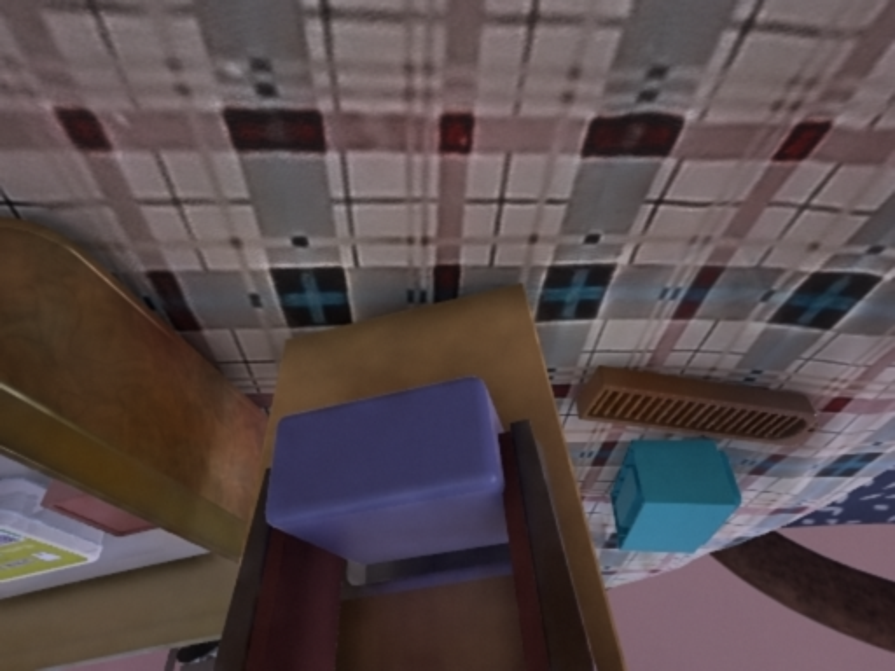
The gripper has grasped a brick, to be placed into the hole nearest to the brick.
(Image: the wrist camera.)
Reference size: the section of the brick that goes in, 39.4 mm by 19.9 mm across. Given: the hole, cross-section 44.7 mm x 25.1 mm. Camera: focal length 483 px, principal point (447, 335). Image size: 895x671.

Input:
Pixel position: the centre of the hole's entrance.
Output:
(438, 514)

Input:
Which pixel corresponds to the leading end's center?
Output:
(438, 509)

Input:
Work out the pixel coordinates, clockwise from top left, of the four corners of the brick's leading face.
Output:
(360, 482), (513, 453), (529, 540), (359, 567)

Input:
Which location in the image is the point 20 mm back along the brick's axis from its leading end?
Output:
(411, 482)

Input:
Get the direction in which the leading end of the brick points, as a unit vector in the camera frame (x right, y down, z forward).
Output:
[0.25, 0.55, 0.80]

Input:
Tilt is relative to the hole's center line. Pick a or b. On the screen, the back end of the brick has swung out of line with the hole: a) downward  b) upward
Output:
a
